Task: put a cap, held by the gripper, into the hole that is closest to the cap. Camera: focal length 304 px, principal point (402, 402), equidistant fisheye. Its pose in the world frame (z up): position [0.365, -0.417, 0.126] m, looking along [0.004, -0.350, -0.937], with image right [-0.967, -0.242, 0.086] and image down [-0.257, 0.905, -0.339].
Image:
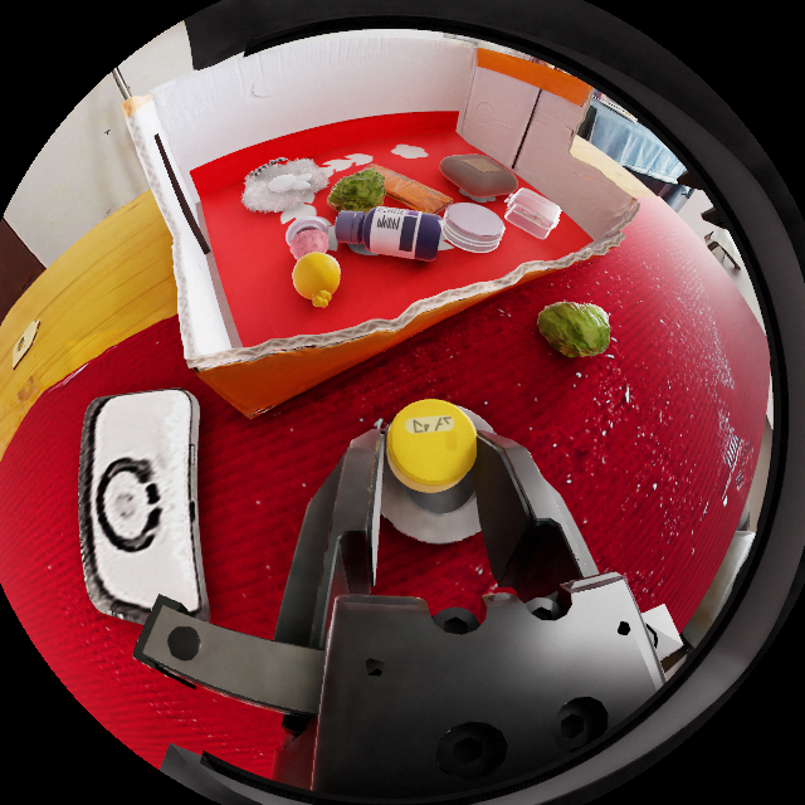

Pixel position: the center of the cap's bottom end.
(429, 450)
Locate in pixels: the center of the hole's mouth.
(442, 471)
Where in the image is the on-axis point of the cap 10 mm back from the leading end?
(433, 441)
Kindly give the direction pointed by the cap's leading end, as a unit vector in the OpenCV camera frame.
[-0.04, 0.45, 0.89]
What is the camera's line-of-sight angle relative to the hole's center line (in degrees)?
14 degrees
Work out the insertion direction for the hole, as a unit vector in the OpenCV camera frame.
[-0.09, 0.34, 0.94]
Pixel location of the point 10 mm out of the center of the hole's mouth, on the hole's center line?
(448, 467)
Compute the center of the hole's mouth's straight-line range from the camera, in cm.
11.4 cm
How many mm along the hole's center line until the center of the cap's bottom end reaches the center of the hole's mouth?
Hard to tell from nearly end-on: about 0 to 11 mm. A side view would settle it.
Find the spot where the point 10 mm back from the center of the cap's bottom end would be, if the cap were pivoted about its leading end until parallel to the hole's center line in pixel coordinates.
(434, 444)
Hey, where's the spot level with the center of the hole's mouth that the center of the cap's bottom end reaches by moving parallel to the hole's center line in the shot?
(428, 451)
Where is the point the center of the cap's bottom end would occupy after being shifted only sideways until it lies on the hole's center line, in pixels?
(444, 470)
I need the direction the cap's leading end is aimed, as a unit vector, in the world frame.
[-0.08, 0.10, -0.99]
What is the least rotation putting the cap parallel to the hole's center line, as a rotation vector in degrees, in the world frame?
[-6, -4, 0]
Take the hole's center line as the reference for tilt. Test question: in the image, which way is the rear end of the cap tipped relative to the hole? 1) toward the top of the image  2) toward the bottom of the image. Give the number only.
1
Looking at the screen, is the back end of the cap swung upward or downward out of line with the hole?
upward
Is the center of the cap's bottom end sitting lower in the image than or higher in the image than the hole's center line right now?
Higher
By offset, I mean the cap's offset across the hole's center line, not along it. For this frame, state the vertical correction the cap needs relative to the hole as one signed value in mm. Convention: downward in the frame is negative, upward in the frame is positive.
-7.3 mm
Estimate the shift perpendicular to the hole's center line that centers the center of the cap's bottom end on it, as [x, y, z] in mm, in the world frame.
[-6.8, 5.8, 0.0]
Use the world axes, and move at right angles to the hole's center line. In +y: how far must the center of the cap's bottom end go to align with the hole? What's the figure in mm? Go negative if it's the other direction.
+5.8
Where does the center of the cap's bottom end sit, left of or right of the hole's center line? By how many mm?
Left, 5.2 mm
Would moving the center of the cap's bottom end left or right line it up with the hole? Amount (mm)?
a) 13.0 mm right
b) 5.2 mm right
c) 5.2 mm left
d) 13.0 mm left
b
